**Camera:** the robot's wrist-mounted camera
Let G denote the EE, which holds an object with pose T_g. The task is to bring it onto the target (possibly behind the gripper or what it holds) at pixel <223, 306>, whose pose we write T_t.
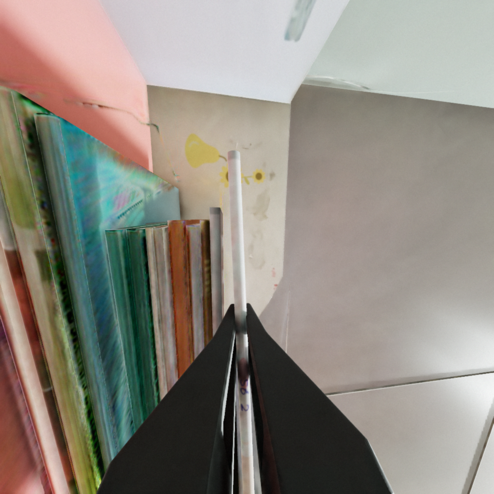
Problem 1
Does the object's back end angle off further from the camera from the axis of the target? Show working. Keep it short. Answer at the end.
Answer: If it were straight, the object would be seen about 94° from end-on
It's seen about 89° from end-on
Its back end leans 94 - 89 = 5° nearer to the camera, so its leading end points further from the camera
So: No
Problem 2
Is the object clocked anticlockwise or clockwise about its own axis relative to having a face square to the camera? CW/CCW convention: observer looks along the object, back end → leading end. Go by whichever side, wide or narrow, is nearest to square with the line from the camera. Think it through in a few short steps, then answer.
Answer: Across its leading end, its midline runs from (232, 194) to (242, 405)
Square to the camera, that would run from (234, 209) to (243, 447)
So it's rolled about 22° anticlockwise
So: Anticlockwise
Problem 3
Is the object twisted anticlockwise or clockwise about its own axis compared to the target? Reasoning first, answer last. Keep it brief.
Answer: Across its leading end, its midline runs from (232, 194) to (242, 405)
Matched to the target, that would run from (232, 191) to (242, 393)
So it's rolled about 7° clockwise
So: Clockwise
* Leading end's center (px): (237, 303)
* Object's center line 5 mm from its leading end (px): (242, 303)
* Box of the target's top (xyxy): [221, 206, 224, 482]
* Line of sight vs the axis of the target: 89 degrees
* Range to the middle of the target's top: 20.5 cm
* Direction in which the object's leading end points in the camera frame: [-1.00, 0.04, -0.05]
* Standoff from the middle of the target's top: 13.9 mm
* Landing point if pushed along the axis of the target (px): (223, 304)
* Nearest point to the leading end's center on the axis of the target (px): (235, 306)
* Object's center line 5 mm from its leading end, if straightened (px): (242, 303)
